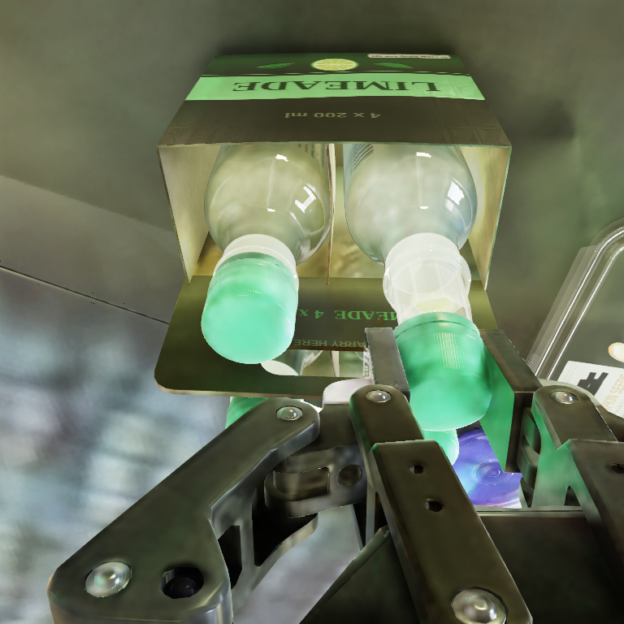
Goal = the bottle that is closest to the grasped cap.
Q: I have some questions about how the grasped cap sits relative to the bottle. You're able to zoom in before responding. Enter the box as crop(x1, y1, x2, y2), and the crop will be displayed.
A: crop(350, 220, 540, 410)
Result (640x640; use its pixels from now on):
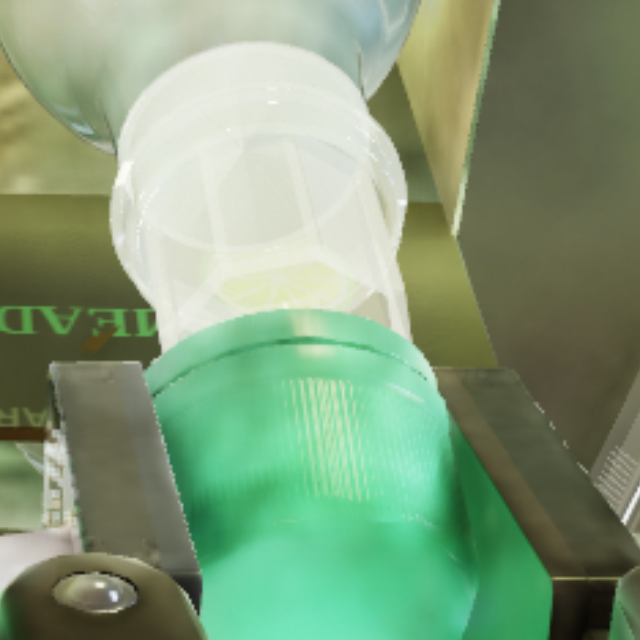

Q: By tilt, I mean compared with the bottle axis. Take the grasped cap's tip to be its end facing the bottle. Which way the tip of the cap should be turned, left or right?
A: It should be turned to the left.

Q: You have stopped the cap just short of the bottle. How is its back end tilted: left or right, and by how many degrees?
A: Left, 2°

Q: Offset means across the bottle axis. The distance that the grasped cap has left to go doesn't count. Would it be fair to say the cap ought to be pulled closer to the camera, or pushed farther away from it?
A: pulled

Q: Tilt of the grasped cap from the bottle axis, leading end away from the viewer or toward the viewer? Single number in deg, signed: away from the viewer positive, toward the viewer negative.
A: -9

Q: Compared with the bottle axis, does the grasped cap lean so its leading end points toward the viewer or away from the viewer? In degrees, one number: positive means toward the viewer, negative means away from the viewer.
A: +9

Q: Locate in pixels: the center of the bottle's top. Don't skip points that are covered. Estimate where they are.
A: [287, 350]

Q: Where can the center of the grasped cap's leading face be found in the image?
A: [279, 413]

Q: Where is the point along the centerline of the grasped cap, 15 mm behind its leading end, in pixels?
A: [304, 561]

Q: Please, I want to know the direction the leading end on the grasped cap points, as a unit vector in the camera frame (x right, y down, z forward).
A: [0.01, -0.72, 0.69]

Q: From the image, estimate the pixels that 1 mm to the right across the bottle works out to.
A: 12.6

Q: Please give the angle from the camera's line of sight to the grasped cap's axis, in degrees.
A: 50°
